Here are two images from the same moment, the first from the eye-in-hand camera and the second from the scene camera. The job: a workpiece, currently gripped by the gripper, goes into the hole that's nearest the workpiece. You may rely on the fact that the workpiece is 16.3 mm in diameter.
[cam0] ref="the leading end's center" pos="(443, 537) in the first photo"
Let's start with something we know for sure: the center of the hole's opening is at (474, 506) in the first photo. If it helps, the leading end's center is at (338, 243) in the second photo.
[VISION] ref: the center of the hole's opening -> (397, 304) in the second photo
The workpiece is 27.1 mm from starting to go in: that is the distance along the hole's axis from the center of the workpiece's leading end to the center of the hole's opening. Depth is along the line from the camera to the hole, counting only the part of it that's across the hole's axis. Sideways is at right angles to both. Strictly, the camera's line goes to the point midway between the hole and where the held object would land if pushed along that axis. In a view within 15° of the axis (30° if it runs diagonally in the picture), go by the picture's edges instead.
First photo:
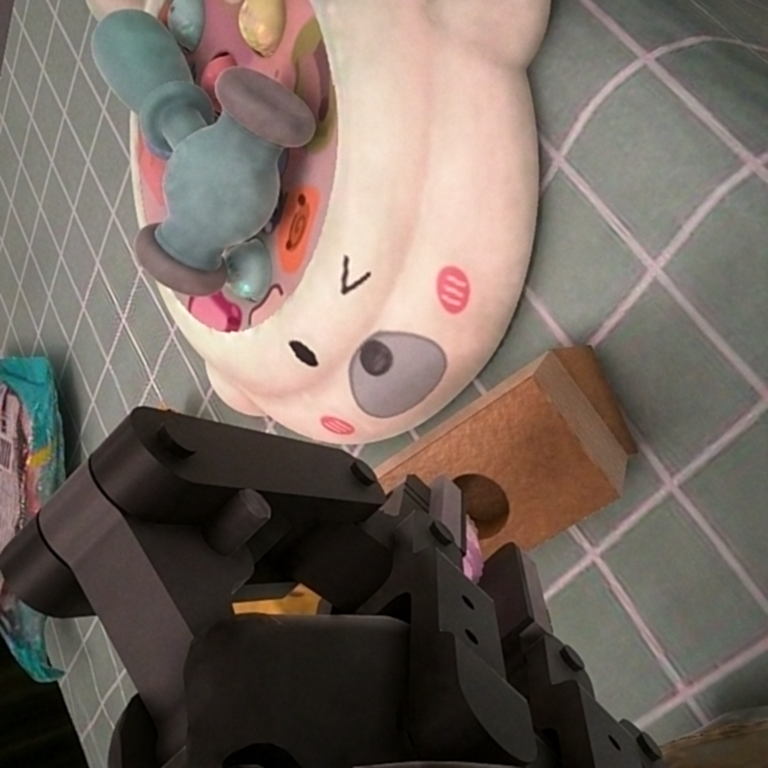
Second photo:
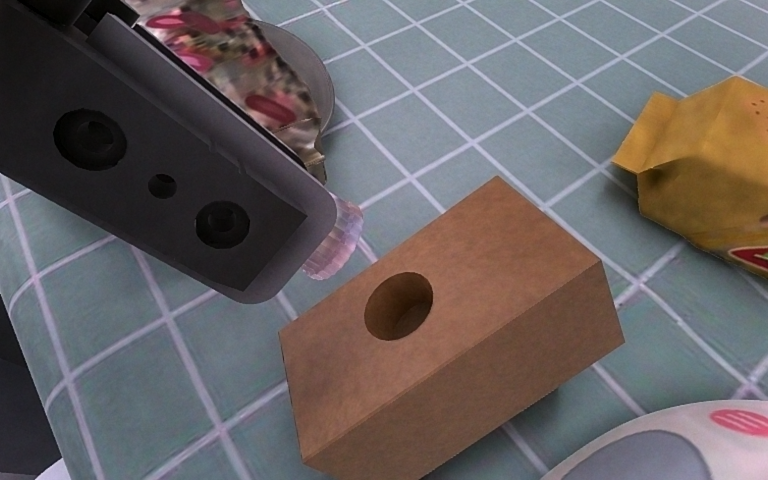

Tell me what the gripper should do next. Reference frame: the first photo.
Swing the workpiece's tail end 14° to the left and 13° away from the viewer, pivoting on its leading end. Move the workpiece 2.6 mm to the right and 0.9 mm away from the viewer. Then guide it straight in.
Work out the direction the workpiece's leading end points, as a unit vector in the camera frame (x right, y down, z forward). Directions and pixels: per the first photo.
[0.00, -0.15, 0.99]
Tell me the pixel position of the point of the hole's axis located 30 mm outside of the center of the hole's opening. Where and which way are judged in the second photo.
(325, 227)
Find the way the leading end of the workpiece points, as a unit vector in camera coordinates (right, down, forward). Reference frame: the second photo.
[0.74, 0.47, 0.48]
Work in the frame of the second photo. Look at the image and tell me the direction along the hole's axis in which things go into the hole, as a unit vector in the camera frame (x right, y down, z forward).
[0.49, 0.60, 0.63]
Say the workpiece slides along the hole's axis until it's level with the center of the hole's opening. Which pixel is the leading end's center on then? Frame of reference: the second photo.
(402, 311)
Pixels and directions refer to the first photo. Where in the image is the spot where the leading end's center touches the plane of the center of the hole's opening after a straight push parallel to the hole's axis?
(467, 499)
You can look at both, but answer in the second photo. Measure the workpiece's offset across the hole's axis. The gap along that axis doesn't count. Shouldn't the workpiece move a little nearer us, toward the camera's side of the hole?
No
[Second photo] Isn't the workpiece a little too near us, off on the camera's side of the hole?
Yes
